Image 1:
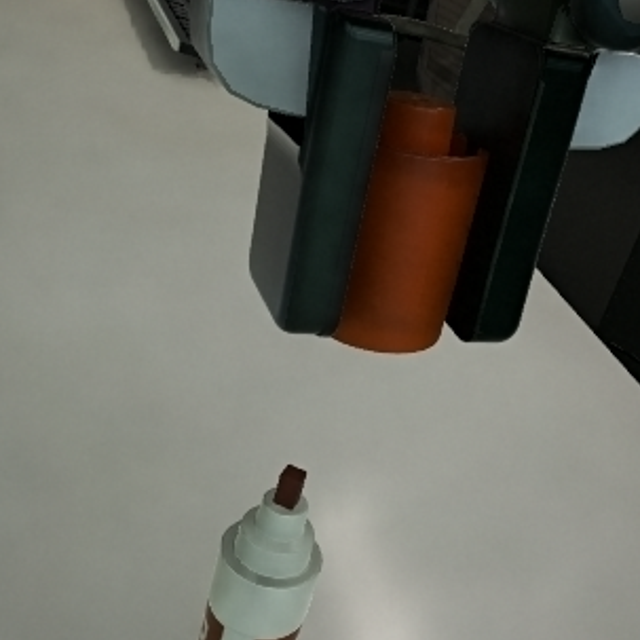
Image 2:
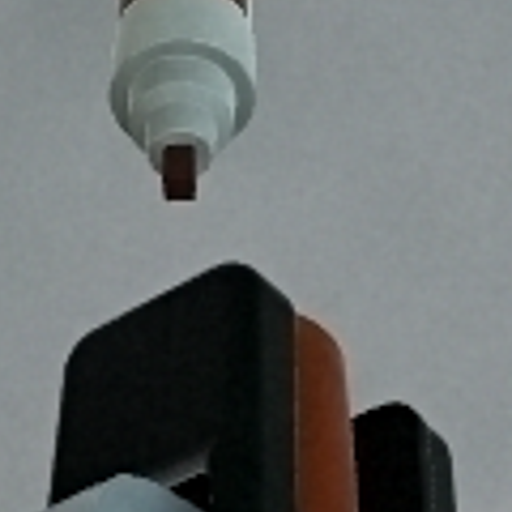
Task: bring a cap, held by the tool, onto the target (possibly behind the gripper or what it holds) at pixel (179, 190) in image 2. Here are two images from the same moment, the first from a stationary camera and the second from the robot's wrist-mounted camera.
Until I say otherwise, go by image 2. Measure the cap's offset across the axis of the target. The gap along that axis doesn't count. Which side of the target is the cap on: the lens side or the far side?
the lens side

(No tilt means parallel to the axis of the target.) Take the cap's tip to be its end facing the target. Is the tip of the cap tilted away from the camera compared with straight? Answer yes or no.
no

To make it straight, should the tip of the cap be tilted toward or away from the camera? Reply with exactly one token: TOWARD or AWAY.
AWAY

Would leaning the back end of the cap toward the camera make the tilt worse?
No

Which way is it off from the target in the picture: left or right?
Right
